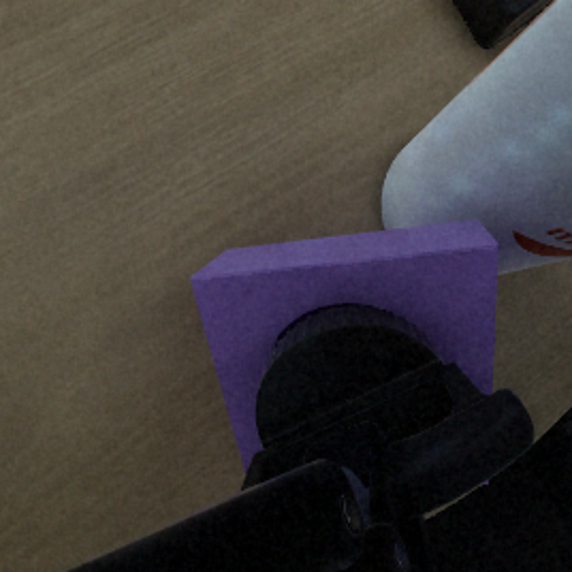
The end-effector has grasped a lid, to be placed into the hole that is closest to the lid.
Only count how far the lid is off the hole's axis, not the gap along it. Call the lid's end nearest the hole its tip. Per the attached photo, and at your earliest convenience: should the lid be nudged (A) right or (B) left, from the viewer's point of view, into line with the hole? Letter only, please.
B
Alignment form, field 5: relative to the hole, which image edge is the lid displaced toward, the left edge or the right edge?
Right edge
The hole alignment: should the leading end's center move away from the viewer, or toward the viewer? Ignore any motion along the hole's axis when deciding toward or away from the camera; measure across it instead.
Away
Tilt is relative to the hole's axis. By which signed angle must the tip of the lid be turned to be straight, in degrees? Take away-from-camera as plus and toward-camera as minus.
-4°
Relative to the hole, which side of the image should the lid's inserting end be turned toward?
Right
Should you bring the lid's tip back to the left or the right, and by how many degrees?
The right, 6°
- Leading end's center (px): (353,391)
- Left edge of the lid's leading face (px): (262,381)
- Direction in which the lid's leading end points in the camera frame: [0.05, -0.43, 0.90]
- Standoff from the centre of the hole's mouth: 6 mm
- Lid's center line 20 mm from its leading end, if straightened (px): (348,422)
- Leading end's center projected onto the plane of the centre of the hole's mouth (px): (354,383)
